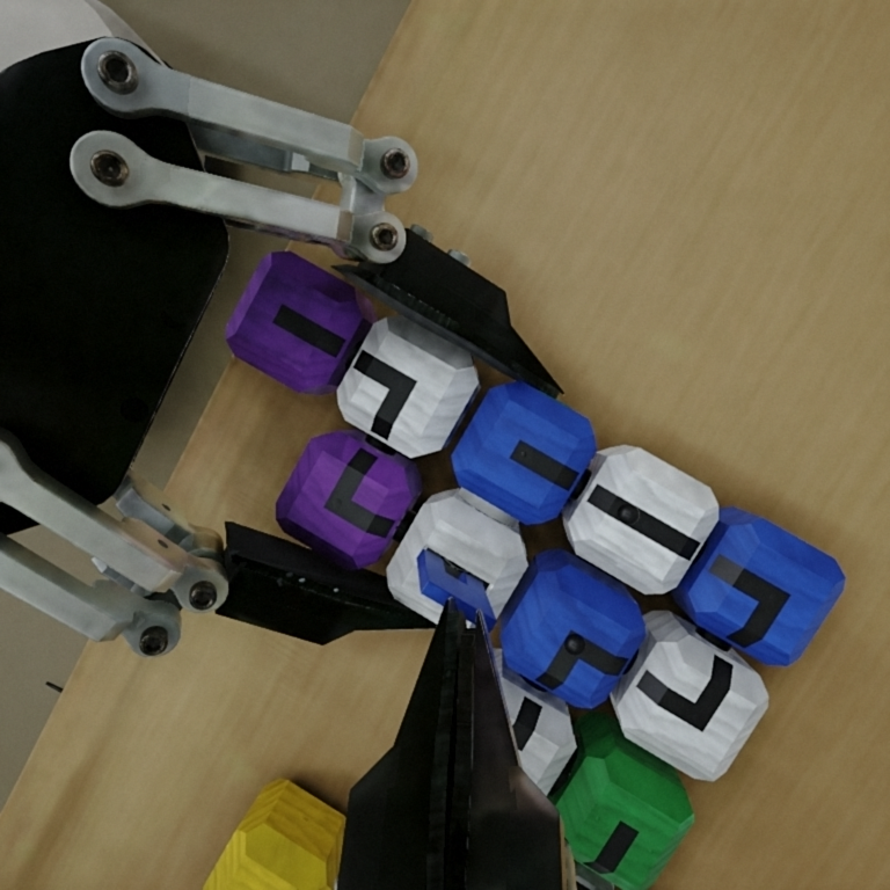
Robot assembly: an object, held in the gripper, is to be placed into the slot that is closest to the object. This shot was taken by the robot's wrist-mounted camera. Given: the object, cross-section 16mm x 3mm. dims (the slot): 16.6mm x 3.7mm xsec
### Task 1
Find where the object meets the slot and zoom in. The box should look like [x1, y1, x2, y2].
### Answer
[370, 480, 530, 640]
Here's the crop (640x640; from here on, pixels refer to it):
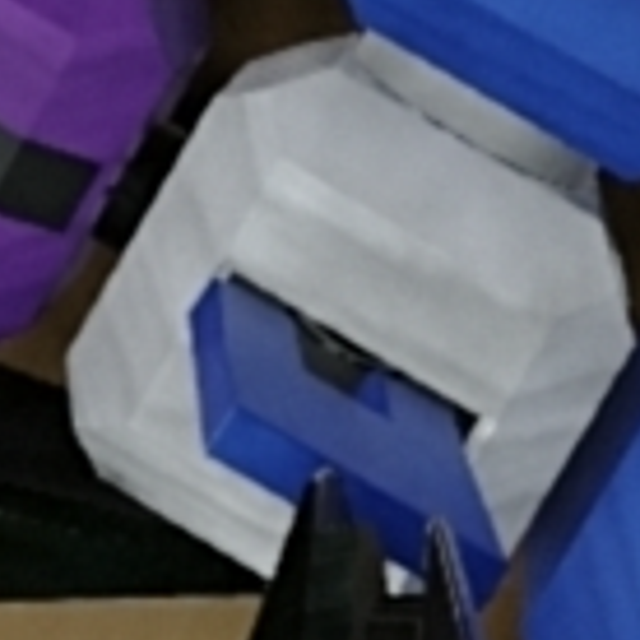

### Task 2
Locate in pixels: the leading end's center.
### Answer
[315, 348]

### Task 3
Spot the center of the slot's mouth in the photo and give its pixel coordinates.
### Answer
[339, 372]

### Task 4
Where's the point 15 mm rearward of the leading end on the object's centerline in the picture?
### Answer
[342, 452]

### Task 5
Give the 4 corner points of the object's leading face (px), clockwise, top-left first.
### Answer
[212, 266], [436, 399], [416, 429], [192, 296]

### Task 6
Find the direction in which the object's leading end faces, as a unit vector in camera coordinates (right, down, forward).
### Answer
[-0.08, -0.15, 0.98]

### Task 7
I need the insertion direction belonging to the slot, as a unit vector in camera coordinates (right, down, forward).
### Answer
[0.10, -0.04, 0.99]

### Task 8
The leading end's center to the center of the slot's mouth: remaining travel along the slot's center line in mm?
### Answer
Hard to tell when looking along the axis: roughly 0 to 12 mm. A side view would settle it.

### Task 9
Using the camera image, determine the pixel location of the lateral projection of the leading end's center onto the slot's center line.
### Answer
[332, 392]

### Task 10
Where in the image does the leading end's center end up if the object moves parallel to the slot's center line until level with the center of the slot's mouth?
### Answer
[322, 329]

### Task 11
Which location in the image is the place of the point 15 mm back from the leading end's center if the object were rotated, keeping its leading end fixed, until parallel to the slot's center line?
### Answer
[289, 420]

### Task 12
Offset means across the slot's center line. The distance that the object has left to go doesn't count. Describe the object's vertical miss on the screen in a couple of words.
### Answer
Too far up

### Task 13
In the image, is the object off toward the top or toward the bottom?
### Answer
Top

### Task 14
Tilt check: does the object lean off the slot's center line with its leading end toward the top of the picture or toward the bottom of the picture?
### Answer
up

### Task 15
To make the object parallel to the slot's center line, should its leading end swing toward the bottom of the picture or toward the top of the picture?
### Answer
down

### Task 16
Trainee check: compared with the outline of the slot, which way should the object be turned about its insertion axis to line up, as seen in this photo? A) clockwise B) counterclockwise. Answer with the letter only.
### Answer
B

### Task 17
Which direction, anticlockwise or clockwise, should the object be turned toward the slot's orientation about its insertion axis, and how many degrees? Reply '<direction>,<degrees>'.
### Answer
anticlockwise,3.2

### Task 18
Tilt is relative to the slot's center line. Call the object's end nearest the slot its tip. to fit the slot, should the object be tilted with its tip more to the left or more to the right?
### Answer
right

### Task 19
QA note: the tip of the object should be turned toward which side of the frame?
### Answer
Right

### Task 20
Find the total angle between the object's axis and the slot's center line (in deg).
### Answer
12.1

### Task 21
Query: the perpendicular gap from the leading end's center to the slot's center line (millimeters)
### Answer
3
